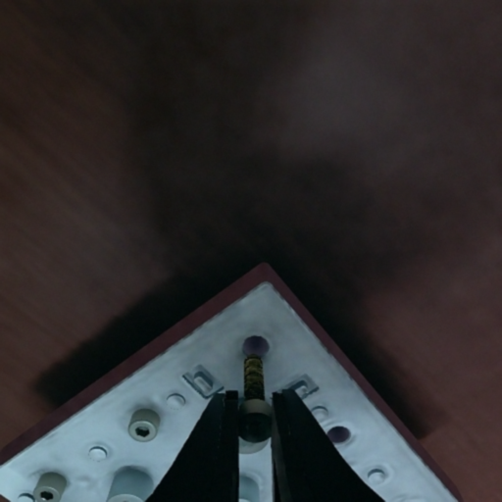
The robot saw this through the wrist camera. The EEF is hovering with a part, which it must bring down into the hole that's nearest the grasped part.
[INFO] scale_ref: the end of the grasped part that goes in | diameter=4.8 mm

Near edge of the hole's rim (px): (255, 336)
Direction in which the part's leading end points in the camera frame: [-0.02, -0.35, 0.94]
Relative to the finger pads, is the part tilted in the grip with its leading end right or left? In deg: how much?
Left, 1°
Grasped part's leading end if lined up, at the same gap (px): (255, 348)
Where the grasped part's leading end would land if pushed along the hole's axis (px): (252, 357)
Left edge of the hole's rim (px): (242, 347)
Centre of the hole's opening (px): (255, 347)
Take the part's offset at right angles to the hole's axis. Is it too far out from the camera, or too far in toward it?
Too far out from the camera, 3.4 mm.
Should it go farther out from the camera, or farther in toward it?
Farther in toward the camera, 3.4 mm.
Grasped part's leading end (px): (252, 359)
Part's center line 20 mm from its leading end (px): (254, 412)
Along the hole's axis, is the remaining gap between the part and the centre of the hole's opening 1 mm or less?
Yes
